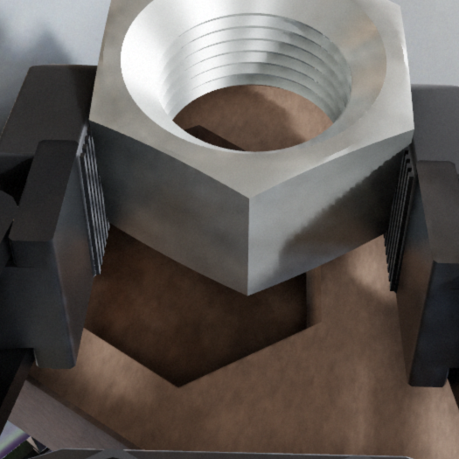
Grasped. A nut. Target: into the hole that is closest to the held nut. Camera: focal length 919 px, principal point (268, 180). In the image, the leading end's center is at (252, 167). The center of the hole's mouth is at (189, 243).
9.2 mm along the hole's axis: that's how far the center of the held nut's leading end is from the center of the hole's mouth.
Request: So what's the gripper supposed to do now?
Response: Swing the nut's rear end 5.9 degrees right and 2.9 degrees to the near side, pivoting on its leading end. Shift the nut 6 mm left and 6 mm to the near side. Then slide it straight in.
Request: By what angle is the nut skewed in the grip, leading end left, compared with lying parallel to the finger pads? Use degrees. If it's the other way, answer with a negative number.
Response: -0.9
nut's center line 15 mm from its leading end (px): (253, 80)
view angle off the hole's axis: 31.7 degrees
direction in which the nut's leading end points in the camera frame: [-0.03, 0.63, 0.78]
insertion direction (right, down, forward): [-0.12, 0.58, 0.81]
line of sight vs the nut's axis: 39.9 degrees
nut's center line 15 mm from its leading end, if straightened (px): (266, 86)
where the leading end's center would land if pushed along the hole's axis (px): (244, 208)
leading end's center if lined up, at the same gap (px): (193, 202)
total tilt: 6.5 degrees
